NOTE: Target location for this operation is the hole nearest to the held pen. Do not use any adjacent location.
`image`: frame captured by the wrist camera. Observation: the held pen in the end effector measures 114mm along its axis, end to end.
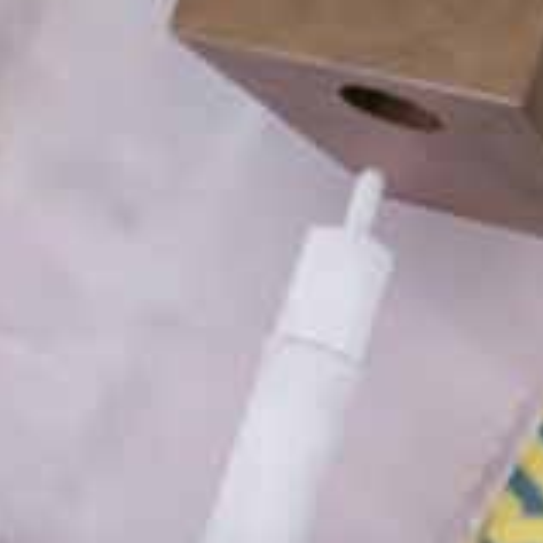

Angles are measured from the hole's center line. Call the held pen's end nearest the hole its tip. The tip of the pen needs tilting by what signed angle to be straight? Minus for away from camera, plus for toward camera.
+9.1°

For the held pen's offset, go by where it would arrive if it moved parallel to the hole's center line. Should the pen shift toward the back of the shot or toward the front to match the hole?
Toward the back

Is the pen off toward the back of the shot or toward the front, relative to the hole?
Toward the front

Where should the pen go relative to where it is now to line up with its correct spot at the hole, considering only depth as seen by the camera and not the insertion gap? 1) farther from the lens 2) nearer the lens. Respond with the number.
1
